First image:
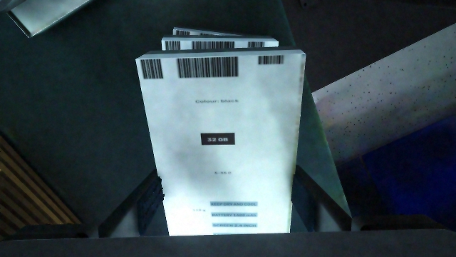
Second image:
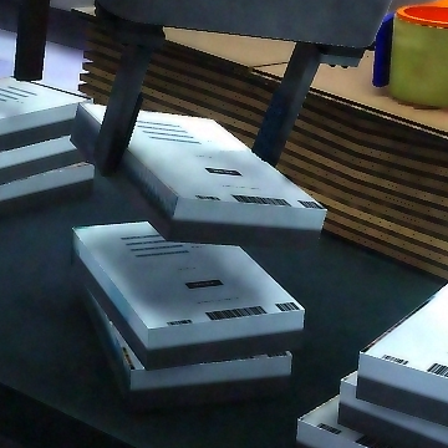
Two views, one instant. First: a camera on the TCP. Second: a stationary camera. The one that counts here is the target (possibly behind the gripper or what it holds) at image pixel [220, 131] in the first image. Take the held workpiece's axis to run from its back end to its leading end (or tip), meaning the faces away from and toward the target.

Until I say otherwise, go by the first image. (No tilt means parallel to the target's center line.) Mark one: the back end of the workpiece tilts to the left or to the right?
left
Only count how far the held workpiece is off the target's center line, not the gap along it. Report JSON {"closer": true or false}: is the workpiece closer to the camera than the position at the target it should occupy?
{"closer": true}
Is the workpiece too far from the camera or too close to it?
Too close to the camera, by 3.4 mm.
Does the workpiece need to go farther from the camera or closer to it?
Farther from the camera, by 3.4 mm.
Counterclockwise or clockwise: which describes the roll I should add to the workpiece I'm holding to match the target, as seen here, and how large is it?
Clockwise, 4°.
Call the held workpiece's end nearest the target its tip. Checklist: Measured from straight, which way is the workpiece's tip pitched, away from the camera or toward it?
The tip is pitched 5° away from the camera.
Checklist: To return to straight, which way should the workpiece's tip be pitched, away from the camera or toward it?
The tip should be pitched 5° toward the camera.
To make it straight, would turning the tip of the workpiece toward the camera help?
Yes
